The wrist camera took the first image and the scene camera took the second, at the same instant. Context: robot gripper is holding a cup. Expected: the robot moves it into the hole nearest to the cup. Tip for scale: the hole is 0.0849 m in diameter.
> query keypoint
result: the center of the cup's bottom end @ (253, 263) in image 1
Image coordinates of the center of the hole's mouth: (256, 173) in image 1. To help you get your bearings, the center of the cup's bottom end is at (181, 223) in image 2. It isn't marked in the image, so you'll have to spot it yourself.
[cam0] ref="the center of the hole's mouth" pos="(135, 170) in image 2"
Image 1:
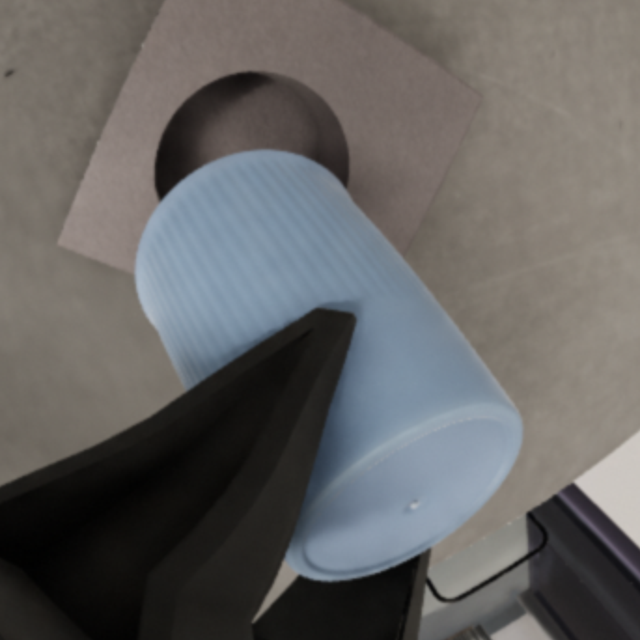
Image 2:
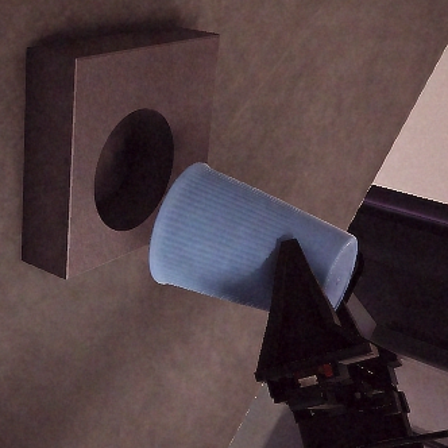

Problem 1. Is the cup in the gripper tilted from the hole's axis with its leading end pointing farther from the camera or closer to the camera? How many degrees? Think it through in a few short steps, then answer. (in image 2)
If it were straight, the cup would be seen about 58° from end-on
It's seen about 67° from end-on
Its rear end leans 67 - 58 = 9° farther from the camera, so its leading end points closer to the camera
So: Closer, 9°
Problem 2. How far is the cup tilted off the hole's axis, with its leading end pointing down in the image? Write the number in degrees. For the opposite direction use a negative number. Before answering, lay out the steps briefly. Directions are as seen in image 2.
Leading end at (181, 223)
50 mm back along its center line: (250, 248)
If it were straight, that would be at (246, 245)
The difference has a component of 2.2 px down in the image
At about 1.6 px/mm, that's 2.2 / 1.6 = 1.4 mm
Its rear end leans asin(1.4 / 50) = 2° that way, so its leading end points up in the image
So: -2
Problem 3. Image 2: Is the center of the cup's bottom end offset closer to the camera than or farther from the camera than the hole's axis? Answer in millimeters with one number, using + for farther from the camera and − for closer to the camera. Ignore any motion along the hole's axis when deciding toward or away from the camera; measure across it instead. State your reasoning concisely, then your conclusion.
Image 2: leading end at (181, 223), hole at (135, 170)
Image 1: leading end at (253, 263), hole at (256, 173)
Let g be the gap along the axis, d the offset away from image 2's camera, and s the offset downward in image 2
s ≈ 23.8 mm
In image 2 it looks 39.1 mm out along the axis: 0.81 g + 0.58 d - 0.01 s = 39.1
In image 1 it looks 19.3 mm out along the axis: 0.31 g + 0.94 d - 0.16 s = 19.3
Solving: g = 40.5 mm, d = 11.2 mm
So: 11.2
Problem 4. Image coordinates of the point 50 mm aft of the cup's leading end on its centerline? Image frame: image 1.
(307, 346)
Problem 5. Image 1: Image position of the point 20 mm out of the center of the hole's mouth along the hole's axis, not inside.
(268, 183)
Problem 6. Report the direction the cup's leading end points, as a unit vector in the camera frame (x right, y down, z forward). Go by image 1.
[-0.29, -0.40, 0.87]
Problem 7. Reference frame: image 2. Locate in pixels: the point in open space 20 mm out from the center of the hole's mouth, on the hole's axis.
(159, 178)
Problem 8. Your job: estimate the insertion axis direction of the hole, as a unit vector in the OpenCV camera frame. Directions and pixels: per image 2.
[-0.73, -0.28, 0.62]
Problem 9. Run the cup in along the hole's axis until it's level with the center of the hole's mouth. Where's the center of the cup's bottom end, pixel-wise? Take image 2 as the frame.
(133, 207)
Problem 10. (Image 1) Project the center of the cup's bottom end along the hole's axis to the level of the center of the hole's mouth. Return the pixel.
(230, 229)
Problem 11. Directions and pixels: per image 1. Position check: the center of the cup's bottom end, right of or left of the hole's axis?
Left
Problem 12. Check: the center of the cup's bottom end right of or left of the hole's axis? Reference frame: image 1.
Left
